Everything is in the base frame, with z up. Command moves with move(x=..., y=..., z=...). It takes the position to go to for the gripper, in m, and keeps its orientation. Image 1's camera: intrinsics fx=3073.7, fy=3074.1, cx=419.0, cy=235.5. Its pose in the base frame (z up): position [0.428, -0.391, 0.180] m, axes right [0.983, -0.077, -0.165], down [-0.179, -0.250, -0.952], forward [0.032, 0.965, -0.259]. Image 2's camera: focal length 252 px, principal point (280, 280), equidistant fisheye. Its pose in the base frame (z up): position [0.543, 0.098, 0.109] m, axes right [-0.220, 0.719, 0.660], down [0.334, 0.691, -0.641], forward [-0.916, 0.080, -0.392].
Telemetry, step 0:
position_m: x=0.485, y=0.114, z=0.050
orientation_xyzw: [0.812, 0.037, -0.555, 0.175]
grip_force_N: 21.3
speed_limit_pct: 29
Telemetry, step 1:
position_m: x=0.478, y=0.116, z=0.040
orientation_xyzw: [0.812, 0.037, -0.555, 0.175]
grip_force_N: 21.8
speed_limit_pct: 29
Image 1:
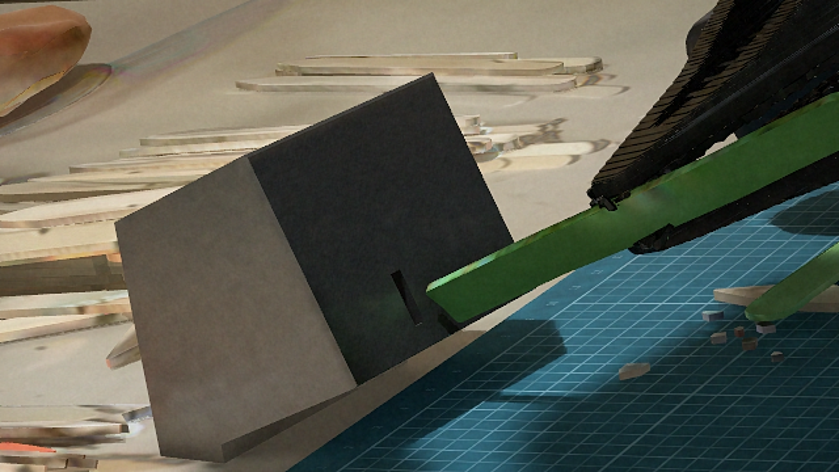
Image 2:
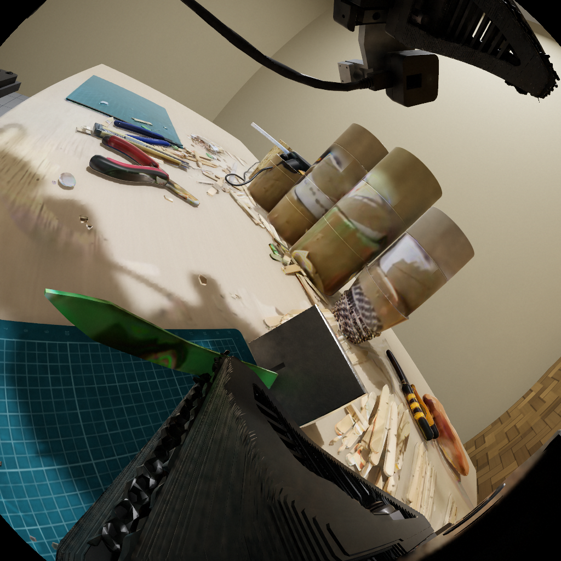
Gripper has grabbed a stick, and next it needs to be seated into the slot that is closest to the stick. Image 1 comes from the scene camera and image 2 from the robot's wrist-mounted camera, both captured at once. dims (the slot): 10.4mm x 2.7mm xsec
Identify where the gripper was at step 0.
x=0.485, y=0.114, z=0.050
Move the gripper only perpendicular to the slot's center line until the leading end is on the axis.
move(x=0.473, y=0.113, z=0.044)
